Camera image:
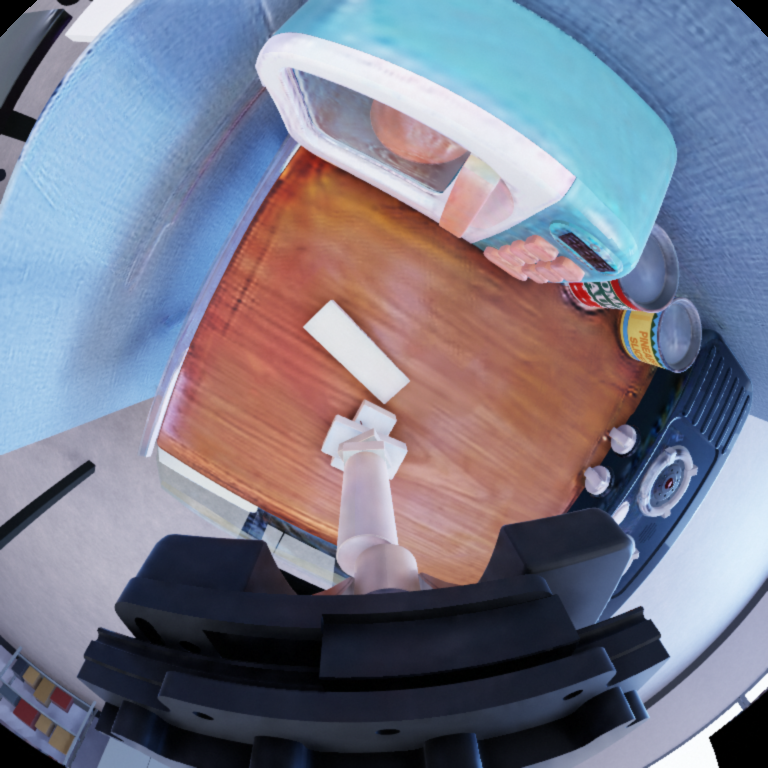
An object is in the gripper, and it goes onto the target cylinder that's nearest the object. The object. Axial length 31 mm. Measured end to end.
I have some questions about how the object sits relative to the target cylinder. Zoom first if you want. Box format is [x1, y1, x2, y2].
[290, 470, 470, 650]
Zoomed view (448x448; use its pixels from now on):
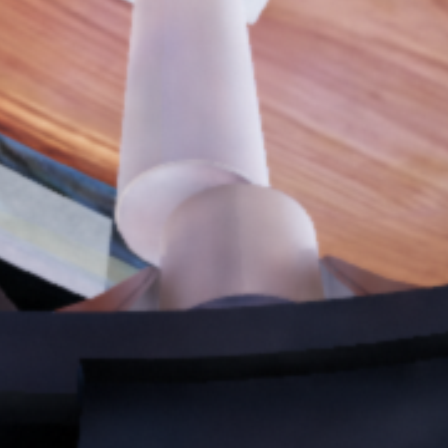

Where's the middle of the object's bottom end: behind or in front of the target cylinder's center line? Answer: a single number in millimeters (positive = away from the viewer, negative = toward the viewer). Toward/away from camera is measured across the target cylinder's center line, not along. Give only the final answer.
+4

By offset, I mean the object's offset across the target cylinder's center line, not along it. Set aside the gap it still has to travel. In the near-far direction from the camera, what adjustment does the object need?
Move it nearer the camera.

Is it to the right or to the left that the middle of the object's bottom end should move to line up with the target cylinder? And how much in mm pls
Left, 8 mm

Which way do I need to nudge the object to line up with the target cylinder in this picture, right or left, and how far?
Left, 8 mm

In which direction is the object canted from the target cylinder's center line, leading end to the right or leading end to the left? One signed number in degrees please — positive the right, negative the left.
+0.4

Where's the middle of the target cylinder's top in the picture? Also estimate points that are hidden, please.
[194, 222]

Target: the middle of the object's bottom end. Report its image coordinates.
[237, 240]

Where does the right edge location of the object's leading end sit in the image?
[314, 236]

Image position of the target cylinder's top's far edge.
[197, 275]

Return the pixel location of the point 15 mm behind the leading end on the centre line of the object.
[240, 292]

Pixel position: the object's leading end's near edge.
[236, 180]

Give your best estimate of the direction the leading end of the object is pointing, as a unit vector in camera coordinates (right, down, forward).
[-0.03, -0.18, 0.98]

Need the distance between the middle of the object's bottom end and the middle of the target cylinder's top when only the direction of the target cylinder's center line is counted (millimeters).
2 mm

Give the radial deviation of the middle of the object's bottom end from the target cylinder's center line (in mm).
9 mm
